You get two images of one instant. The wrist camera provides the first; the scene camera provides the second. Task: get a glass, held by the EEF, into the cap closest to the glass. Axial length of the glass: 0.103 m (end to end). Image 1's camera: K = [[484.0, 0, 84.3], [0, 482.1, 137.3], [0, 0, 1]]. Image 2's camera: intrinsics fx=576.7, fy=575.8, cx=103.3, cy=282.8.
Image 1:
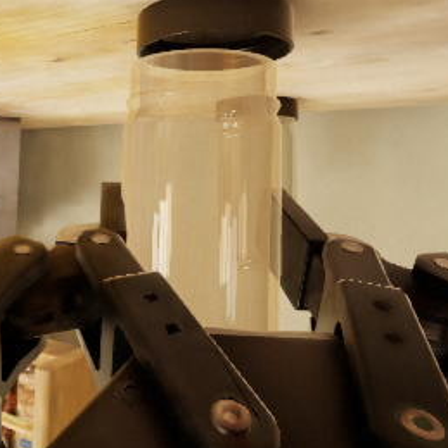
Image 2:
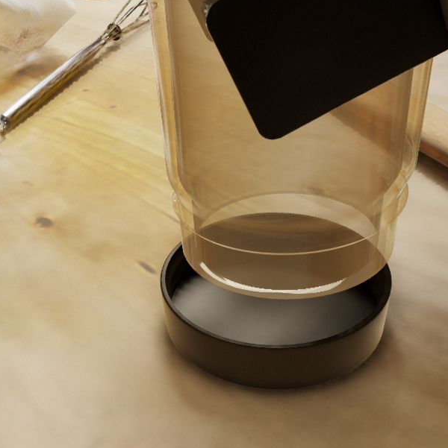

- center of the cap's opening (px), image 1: (212, 53)
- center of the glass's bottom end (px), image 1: (201, 68)
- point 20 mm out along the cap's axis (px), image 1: (212, 113)
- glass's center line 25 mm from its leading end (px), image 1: (199, 146)
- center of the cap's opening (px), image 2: (269, 270)
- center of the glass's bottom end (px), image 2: (282, 236)
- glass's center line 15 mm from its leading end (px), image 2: (284, 176)
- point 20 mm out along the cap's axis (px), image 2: (270, 193)
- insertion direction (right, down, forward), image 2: [0.17, 0.78, 0.61]
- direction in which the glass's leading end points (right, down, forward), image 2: [0.17, 0.79, 0.59]
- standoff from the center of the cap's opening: 6 mm
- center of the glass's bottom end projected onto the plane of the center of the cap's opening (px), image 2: (282, 257)
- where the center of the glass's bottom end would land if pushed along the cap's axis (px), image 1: (201, 50)

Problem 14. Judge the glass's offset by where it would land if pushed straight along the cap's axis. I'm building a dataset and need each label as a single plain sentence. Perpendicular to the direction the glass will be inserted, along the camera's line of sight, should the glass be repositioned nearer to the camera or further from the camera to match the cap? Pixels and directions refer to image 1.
It should be repositioned further from the camera.

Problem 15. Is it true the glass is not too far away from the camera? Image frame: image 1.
Yes

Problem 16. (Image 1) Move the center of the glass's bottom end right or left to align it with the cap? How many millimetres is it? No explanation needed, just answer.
3 mm right

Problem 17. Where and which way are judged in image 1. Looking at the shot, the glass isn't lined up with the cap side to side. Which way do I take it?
Right

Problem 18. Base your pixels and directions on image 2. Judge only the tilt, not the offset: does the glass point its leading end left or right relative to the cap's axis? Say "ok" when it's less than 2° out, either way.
ok
